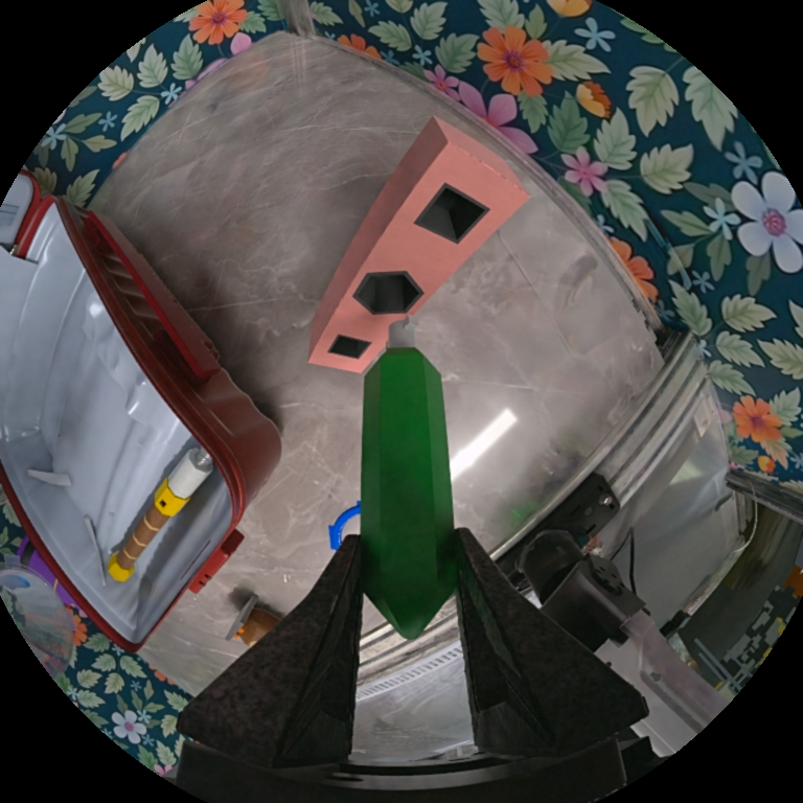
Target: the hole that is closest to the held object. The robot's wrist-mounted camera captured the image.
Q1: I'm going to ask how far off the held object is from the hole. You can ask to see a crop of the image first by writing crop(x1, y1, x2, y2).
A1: crop(190, 210, 570, 590)
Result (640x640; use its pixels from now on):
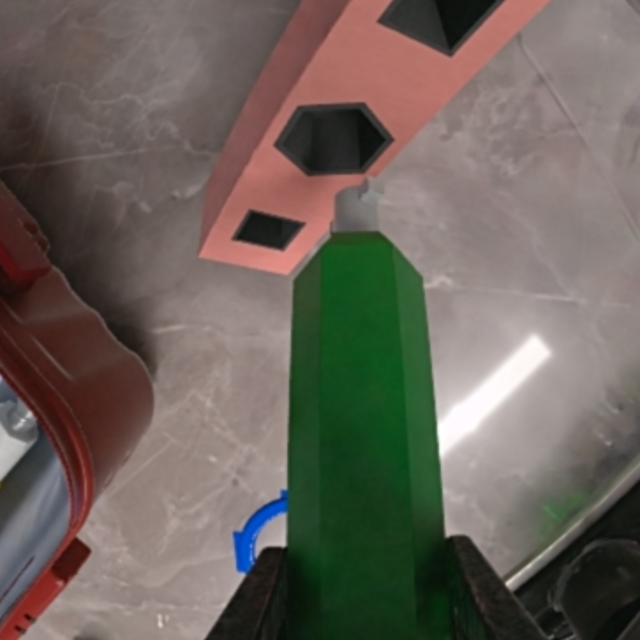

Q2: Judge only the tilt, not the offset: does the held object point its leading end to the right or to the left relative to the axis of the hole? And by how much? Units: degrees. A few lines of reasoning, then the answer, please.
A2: Leading end at [355, 199]
50 mm back along its center line: [360, 366]
If it were straight, that would be at [365, 374]
The difference has a component of 4.5 px to the left
At about 4.37 px/mm, that's 4.5 / 4.37 = 1.0 mm
Its back end leans asin(1.0 / 50) = 1° that way, so its leading end points to the right
=> right, 1°

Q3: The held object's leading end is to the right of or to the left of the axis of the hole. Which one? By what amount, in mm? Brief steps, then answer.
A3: Leading end at [355, 199], hole at [333, 141]
Gap along the axis ≈ 24.3 mm
Pushed straight in, it lands at [351, 136]
Its miss has a component of 18.4 px to the right
Scale that way ≈ 3.3 px/mm
Offset = 18.4 / 3.3 = 5.6 mm
=> right, 5.6 mm

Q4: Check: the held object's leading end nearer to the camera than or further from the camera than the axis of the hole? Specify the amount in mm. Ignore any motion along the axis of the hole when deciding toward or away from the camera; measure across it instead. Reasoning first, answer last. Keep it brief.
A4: Leading end at [355, 199], hole at [333, 141]
Gap along the axis ≈ 24.3 mm
Pushed straight in, it lands at [351, 136]
Its miss has a component of 4.7 px nearer to the camera
Scale that way ≈ 2.22 px/mm
Offset = 4.7 / 2.22 = 2.1 mm
=> nearer, 2.1 mm

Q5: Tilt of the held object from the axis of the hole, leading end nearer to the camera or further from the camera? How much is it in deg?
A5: further, 6°
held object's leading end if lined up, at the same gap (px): [335, 205]
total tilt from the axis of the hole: 6°
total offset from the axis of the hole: 6.0 mm
